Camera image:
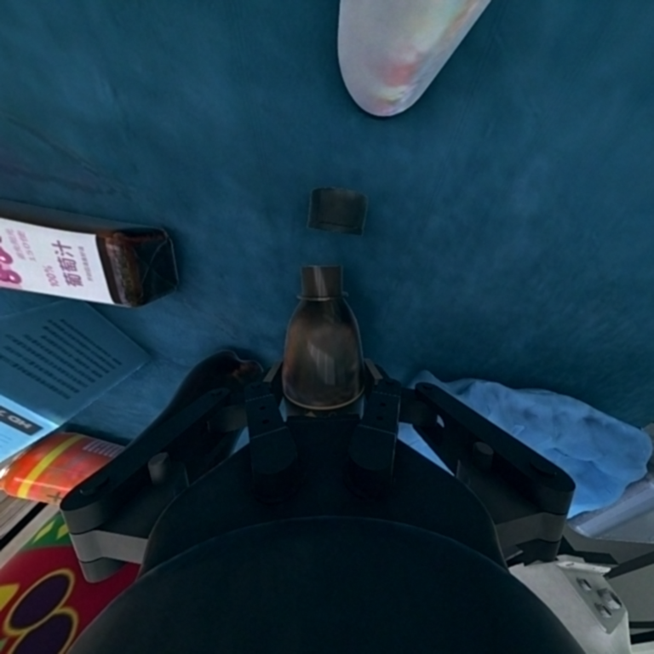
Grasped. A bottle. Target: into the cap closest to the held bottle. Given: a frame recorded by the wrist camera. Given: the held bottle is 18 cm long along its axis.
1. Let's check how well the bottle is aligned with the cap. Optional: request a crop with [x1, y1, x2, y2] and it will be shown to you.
[200, 170, 450, 420]
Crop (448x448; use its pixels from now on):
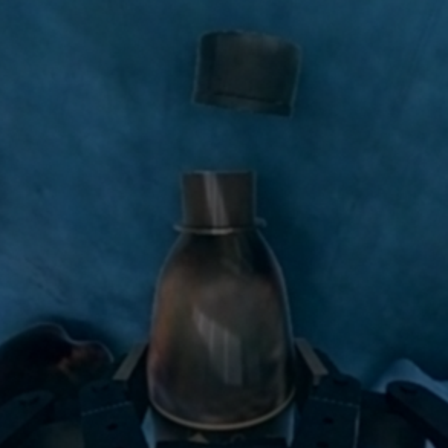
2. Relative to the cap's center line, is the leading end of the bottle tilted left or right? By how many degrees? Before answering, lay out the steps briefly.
Leading end at (218, 171)
50 mm back along its center line: (221, 309)
If it were straight, that would be at (202, 299)
The difference has a component of 19.5 px right
At about 2.56 px/mm, that's 19.5 / 2.56 = 7.6 mm
Its rear end leans asin(7.6 / 50) = 9° that way, so its leading end points left
Final answer: Left, 9°
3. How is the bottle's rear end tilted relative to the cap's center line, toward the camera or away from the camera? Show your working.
If it were straight, the bottle would be seen about 99° from end-on
It's seen about 90° from end-on
Its rear end leans 99 - 90 = 9° toward the camera, so its leading end points away from the camera
Final answer: Toward
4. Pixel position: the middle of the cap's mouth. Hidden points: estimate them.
(241, 110)
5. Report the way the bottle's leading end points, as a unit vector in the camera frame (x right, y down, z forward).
[-0.02, -0.95, -0.31]
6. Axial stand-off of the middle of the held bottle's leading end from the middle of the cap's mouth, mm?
19.4 mm
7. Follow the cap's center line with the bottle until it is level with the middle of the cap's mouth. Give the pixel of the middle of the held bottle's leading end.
(225, 107)
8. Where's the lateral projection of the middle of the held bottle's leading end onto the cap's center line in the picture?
(233, 173)
